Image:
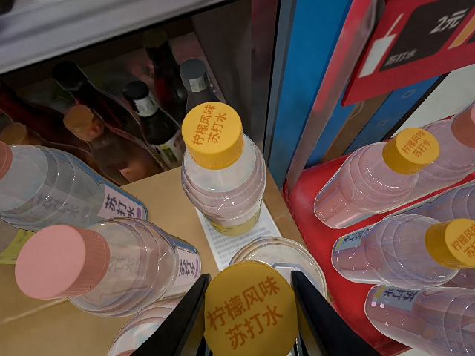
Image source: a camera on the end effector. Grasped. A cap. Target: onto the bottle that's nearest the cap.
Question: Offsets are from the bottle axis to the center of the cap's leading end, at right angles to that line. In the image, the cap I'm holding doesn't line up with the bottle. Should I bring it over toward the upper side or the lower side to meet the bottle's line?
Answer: upper
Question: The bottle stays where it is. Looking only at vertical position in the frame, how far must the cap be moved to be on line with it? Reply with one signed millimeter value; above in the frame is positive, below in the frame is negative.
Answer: +2.6 mm
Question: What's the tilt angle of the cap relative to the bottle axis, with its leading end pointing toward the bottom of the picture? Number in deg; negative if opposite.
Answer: -1.4
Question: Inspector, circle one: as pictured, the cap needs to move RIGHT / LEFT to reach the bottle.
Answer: Right
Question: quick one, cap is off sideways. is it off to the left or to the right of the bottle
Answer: to the left
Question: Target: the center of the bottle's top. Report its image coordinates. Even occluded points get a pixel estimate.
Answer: (288, 296)
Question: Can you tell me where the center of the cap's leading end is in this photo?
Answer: (250, 304)
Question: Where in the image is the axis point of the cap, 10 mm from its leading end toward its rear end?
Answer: (249, 309)
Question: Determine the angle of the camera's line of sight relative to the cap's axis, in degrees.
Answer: 7.7°
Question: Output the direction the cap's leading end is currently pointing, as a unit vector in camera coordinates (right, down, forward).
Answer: [0.06, 0.33, 0.94]
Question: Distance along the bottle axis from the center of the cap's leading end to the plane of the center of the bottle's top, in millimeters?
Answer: Hard to tell from nearly end-on: probably 0 to 11 mm. A side view would settle it.
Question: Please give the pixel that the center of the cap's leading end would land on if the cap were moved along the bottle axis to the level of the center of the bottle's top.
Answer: (250, 303)
